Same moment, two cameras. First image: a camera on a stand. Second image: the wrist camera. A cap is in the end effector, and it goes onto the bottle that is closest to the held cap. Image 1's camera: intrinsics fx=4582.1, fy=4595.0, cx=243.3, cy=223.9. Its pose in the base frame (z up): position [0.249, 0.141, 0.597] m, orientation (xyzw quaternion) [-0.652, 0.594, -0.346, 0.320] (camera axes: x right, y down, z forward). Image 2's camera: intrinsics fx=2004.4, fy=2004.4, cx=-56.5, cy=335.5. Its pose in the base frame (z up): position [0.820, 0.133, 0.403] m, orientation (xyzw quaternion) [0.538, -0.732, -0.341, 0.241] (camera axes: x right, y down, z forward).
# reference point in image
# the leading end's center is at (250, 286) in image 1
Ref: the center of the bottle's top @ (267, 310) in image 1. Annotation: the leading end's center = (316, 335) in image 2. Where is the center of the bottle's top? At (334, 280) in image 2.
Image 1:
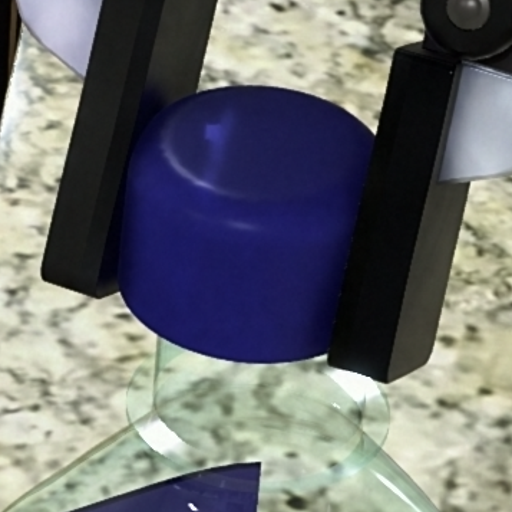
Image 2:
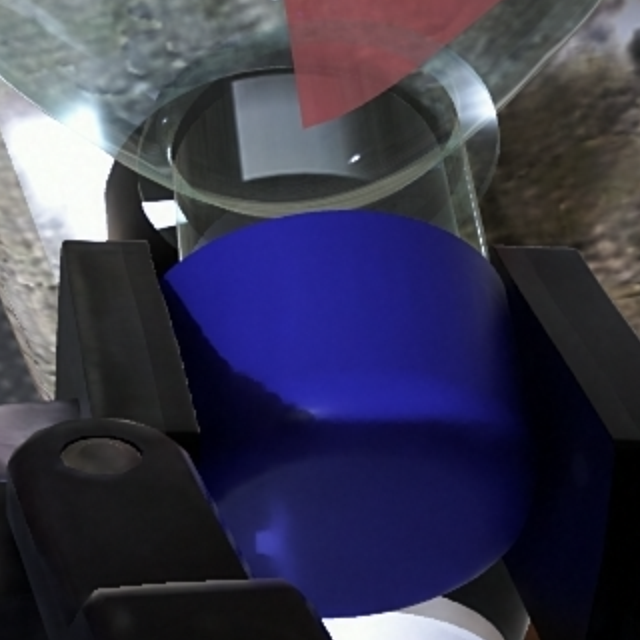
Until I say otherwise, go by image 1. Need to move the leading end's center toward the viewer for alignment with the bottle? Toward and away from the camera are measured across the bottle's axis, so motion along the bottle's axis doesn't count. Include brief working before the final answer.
Image 1: leading end at (250, 286), bottle at (267, 310)
Image 2: leading end at (316, 335), bottle at (334, 280)
Let g be the gap along the axis, d the offset away from image 1's camera, and s the offset to the right in image 1
s ≈ -2.2 mm
In image 1 it looks 2.7 mm out along the axis: 0.82 g + 0.57 d = 2.7
In image 2 it looks 4.3 mm out along the axis: 0.75 g - 0.66 d - 0.04 s = 4.3
Solving: g = 4.3 mm, d = -1.5 mm
Answer: no
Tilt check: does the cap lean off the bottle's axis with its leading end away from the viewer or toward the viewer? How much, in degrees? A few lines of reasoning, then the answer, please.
If it were straight, the cap would be seen about 55° from end-on
It's seen about 54° from end-on
Its back end leans 55 - 54 = 1° toward the viewer, so its leading end points away from the viewer
Answer: 1 deg away
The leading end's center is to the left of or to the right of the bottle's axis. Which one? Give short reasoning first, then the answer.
Leading end at (250, 286), bottle at (267, 310)
Gap along the axis ≈ 4.3 mm
Pushed straight on, it lands at (247, 316)
Its miss has a component of 18.6 px to the left
Scale that way ≈ 8.5 px/mm
Offset = 18.6 / 8.5 = 2.2 mm
Answer: left
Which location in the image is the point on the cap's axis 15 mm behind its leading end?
(260, 180)
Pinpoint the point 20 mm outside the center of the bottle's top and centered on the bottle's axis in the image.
(279, 168)
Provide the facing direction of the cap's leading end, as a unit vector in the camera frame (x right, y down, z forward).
[-0.08, 0.82, 0.57]
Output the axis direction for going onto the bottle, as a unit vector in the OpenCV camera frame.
[-0.07, 0.83, 0.56]
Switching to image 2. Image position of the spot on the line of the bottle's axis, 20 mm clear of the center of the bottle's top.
(363, 472)
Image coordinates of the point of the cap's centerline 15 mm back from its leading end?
(338, 482)
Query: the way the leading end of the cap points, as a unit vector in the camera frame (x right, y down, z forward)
[0.00, -0.77, 0.64]
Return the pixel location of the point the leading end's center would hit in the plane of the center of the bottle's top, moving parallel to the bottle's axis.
(311, 297)
